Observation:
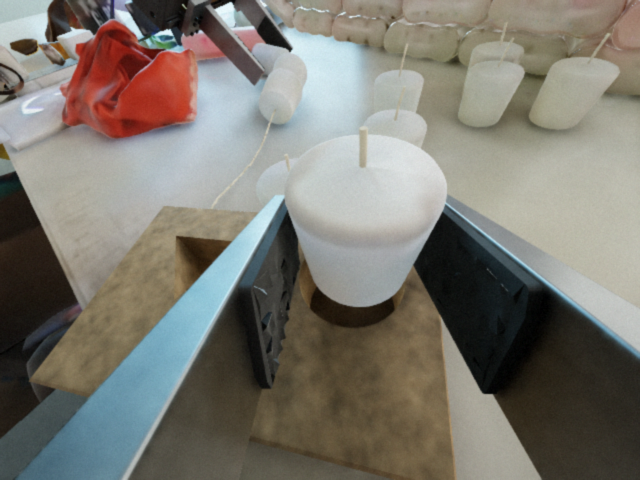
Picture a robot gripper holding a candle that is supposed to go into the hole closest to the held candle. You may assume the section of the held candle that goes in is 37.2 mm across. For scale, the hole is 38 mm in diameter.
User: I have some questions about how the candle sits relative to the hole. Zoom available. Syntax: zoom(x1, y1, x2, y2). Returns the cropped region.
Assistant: zoom(180, 70, 540, 430)
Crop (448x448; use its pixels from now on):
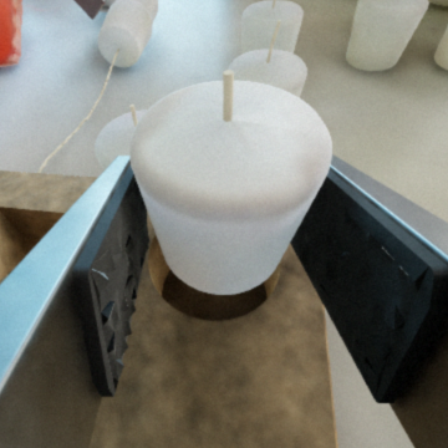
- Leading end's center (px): [220, 241]
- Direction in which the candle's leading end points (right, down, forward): [0.08, 0.61, 0.79]
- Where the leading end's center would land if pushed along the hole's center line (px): [220, 246]
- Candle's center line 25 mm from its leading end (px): [223, 182]
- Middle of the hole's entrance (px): [212, 254]
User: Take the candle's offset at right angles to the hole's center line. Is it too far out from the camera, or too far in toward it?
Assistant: Too far out from the camera, 2.8 mm.
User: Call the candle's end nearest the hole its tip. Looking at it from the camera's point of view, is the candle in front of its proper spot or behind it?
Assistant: behind
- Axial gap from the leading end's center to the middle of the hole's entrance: 2.7 mm
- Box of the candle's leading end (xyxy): [163, 197, 279, 296]
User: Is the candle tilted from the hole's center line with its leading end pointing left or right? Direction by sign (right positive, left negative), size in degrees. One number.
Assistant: -1
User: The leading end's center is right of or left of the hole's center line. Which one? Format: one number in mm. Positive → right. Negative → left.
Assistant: 2.1
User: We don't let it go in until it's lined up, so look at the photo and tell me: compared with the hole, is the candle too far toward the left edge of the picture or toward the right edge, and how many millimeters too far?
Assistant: Toward the right edge, 2.1 mm
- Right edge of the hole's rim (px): [280, 256]
